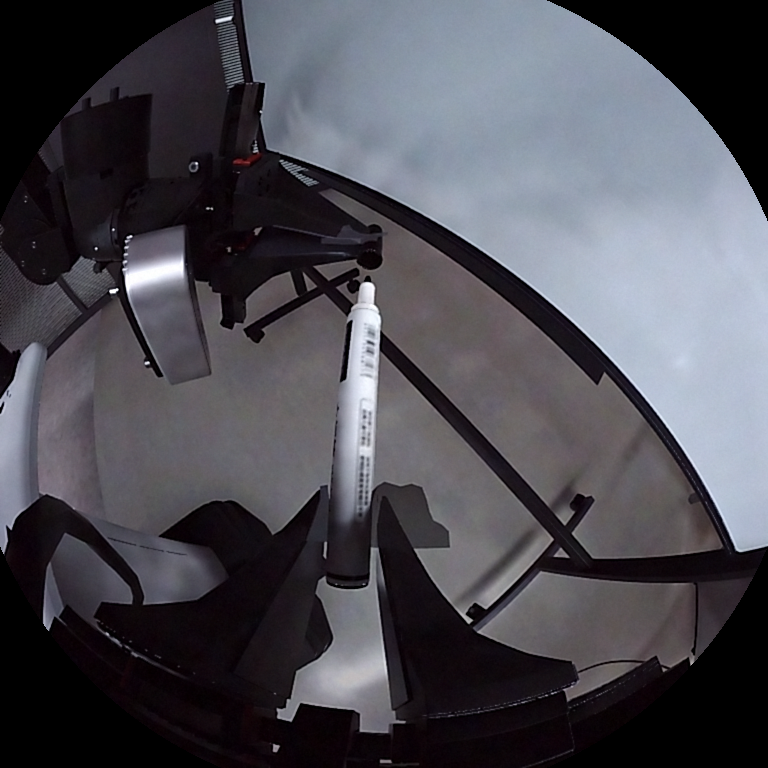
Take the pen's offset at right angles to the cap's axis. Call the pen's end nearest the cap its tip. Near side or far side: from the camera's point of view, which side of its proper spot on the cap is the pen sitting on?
Near side
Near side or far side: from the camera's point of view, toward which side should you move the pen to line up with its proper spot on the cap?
Far side
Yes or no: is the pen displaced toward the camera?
Yes
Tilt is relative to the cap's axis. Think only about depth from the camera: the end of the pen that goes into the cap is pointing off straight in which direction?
Toward the camera
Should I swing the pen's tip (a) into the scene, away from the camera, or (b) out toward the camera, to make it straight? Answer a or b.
a
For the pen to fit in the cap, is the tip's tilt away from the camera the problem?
No
